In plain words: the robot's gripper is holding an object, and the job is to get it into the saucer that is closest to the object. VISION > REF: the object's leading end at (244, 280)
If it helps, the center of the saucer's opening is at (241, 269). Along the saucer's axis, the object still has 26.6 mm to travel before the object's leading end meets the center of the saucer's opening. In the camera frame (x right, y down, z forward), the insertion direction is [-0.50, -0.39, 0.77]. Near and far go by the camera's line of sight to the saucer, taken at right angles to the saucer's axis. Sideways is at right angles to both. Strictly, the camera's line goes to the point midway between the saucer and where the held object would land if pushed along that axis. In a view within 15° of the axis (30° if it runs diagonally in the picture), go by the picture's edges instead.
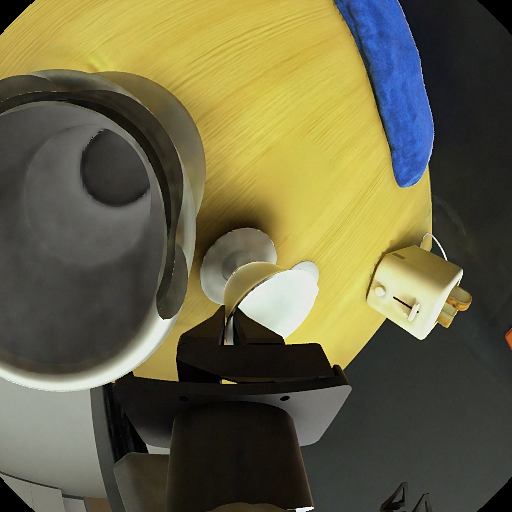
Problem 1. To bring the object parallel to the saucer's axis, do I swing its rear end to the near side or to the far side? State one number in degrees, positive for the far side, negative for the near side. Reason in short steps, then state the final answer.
If it were straight, the object would be seen about 41° from end-on
It's seen about 46° from end-on
Its rear end leans 46 - 41 = 5° to the far side, so its leading end points to the near side
Answer: -5
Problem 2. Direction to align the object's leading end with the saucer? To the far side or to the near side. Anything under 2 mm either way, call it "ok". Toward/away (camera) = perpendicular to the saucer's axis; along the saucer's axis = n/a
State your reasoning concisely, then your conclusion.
Leading end at (244, 280), saucer at (241, 269)
Gap along the axis ≈ 26.6 mm
Pushed straight in, it lands at (232, 268)
Its miss has a component of 7.4 px to the near side
Scale that way ≈ 0.75 px/mm
Offset = 7.4 / 0.75 = 9.9 mm
Answer: Far side
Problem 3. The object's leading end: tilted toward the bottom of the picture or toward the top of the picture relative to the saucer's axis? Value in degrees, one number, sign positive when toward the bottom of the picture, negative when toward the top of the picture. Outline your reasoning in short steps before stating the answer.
Leading end at (244, 280)
50 mm back along its center line: (273, 314)
If it were straight, that would be at (274, 309)
The difference has a component of 4.2 px toward the bottom of the picture
At about 1.25 px/mm, that's 4.2 / 1.25 = 3.4 mm
Its rear end leans asin(3.4 / 50) = 4° that way, so its leading end points toward the top of the picture
Answer: -4
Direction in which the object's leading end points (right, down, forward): [-0.50, -0.48, 0.72]
